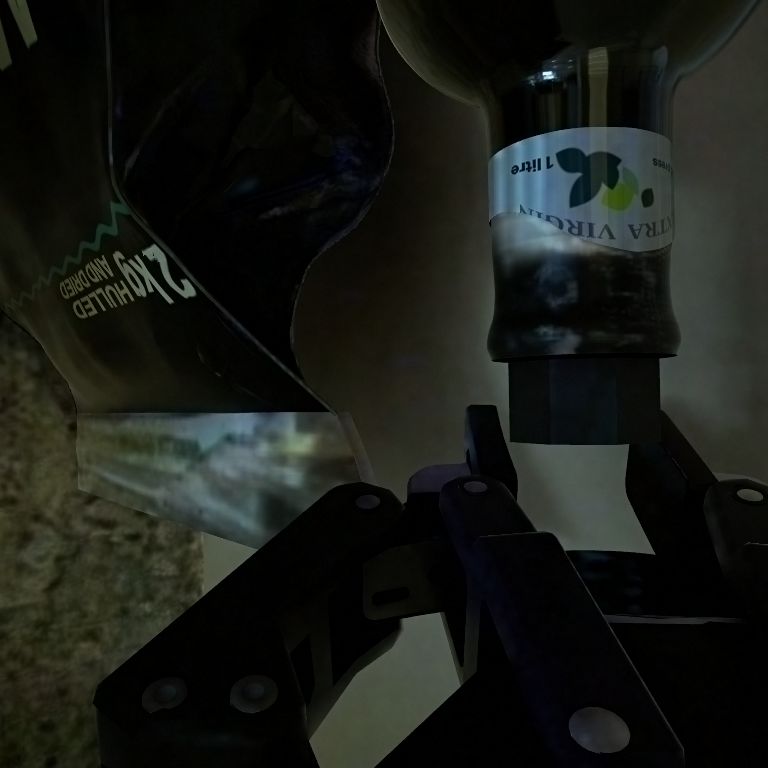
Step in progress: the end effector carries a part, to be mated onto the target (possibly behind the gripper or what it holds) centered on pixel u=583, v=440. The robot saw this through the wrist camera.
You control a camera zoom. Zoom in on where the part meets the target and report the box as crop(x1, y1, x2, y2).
crop(488, 360, 768, 640)
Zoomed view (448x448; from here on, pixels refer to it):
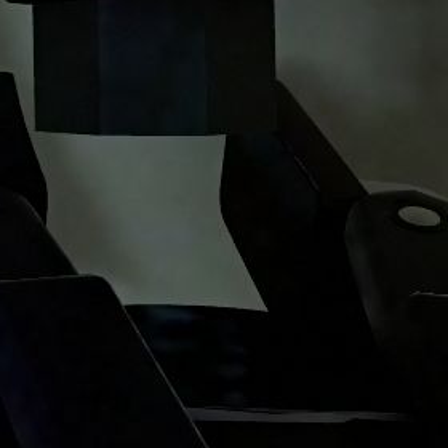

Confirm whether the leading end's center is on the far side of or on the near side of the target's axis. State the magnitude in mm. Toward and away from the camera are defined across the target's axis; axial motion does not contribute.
Hard to tell from this view: probably between 4.0 mm to the near side and 10.0 mm to the far side. I'd look again from closer, or from another side.

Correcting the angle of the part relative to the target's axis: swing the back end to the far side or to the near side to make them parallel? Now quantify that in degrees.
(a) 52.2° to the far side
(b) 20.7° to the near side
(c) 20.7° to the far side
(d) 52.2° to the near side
c

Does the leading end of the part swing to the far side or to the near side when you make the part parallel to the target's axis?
Near side
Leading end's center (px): (173, 327)
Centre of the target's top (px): (152, 128)
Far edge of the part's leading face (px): (173, 346)
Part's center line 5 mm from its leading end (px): (174, 373)
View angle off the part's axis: 81.8°
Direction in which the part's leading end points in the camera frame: [0.06, -0.93, 0.36]
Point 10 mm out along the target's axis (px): (154, 218)
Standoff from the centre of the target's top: 22.8 mm
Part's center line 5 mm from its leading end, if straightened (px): (173, 371)
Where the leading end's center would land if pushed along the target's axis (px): (168, 127)
